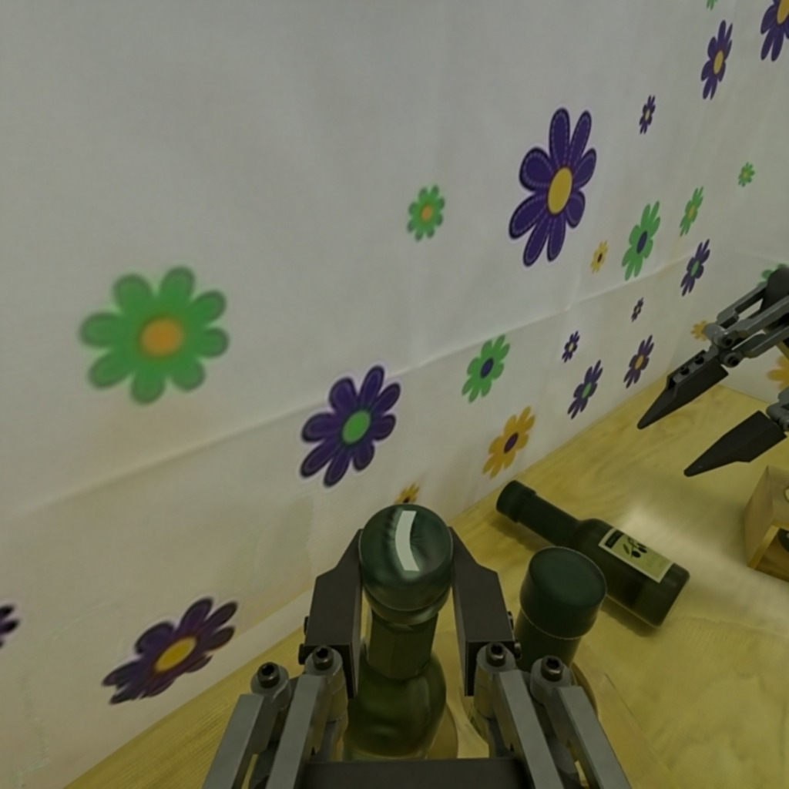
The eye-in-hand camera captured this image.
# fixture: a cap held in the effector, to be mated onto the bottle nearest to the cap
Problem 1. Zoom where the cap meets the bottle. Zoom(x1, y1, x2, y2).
zoom(320, 440, 530, 650)
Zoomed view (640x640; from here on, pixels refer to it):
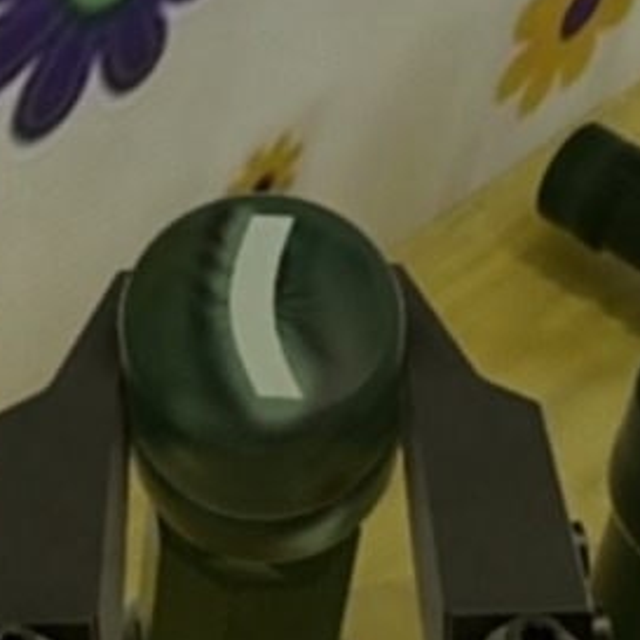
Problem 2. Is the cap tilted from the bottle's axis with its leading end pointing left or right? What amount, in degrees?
right, 5.2°
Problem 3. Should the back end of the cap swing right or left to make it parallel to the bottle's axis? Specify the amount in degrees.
right, 5.2°
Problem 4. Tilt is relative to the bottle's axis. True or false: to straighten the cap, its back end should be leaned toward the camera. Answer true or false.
false
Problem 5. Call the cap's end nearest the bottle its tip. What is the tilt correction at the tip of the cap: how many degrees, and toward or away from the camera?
13.2° toward the camera
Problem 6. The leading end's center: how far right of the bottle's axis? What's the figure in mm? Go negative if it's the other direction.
0.2
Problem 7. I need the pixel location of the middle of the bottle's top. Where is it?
(254, 500)
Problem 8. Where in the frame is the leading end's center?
(265, 438)
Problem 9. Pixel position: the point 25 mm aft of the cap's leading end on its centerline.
(261, 321)
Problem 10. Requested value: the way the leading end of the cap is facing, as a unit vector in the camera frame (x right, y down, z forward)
[0.03, 0.74, 0.67]
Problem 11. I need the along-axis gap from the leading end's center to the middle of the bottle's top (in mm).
11.5 mm
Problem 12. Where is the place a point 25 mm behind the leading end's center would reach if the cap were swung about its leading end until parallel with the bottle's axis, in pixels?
(288, 282)
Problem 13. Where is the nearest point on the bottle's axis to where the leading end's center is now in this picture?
(264, 435)
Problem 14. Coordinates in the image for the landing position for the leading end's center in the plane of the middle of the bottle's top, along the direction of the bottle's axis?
(255, 502)
